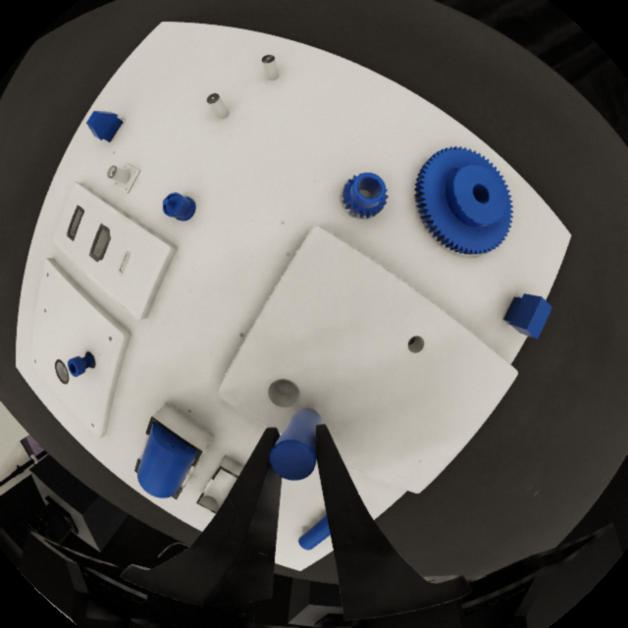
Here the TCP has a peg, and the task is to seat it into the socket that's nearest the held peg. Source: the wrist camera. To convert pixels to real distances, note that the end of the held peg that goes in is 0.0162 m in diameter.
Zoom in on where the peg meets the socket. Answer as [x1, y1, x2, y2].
[200, 320, 390, 510]
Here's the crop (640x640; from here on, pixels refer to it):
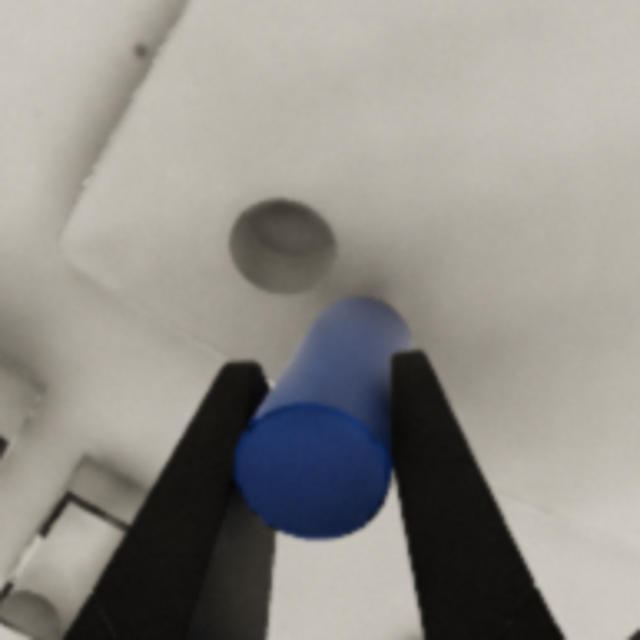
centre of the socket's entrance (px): (282, 248)
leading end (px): (360, 344)
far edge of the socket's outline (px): (273, 293)
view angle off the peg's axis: 17°
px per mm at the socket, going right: 6.4
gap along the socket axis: 6.9 mm
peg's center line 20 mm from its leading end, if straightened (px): (351, 420)
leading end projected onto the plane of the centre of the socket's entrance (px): (362, 322)
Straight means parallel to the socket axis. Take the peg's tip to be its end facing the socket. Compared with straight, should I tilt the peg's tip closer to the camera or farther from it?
Closer to the camera.
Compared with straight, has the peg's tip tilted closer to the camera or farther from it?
Farther from the camera.
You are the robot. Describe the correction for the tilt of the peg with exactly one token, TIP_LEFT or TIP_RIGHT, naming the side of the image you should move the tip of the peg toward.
TIP_LEFT
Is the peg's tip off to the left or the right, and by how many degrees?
The right, 5°
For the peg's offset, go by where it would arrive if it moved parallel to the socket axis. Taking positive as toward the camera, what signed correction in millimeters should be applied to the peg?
+10.3 mm
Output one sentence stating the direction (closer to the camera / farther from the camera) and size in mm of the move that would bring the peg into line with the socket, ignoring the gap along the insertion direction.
Move it 10.3 mm closer to the camera.
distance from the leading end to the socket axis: 18.1 mm
